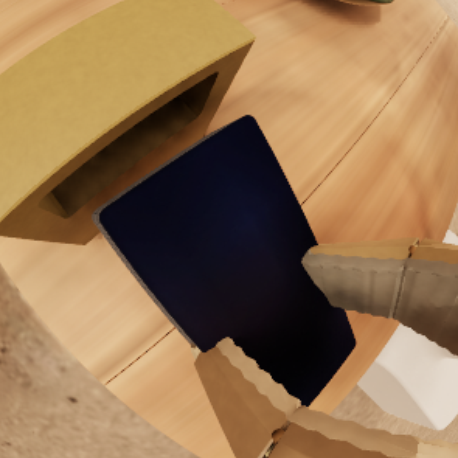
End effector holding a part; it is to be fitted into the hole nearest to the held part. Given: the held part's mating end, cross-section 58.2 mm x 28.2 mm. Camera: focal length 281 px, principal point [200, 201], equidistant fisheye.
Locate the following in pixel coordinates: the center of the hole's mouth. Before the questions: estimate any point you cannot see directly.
[134, 148]
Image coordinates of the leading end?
[168, 160]
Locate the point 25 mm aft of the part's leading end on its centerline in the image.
[208, 225]
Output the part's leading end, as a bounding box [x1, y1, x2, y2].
[88, 110, 252, 214]
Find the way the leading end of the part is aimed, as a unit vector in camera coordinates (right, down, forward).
[-0.51, -0.82, -0.24]
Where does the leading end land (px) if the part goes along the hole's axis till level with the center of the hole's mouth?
[153, 143]
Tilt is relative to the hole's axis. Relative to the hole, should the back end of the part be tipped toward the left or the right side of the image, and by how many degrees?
Toward the right side, 8 degrees
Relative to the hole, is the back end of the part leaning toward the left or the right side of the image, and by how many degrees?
Toward the left side, 8 degrees
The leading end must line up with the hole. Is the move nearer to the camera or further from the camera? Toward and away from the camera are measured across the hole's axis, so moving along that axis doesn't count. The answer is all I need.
Nearer
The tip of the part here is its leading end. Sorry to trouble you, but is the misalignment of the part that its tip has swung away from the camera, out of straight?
No
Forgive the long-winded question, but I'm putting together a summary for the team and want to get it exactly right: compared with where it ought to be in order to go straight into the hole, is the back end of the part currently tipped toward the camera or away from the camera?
Away
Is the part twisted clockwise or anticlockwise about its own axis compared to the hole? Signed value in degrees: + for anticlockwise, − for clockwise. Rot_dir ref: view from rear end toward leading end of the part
-8
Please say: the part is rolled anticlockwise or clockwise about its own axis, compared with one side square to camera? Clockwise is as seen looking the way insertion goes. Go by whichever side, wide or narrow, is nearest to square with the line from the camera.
Clockwise
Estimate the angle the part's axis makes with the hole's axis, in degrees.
17
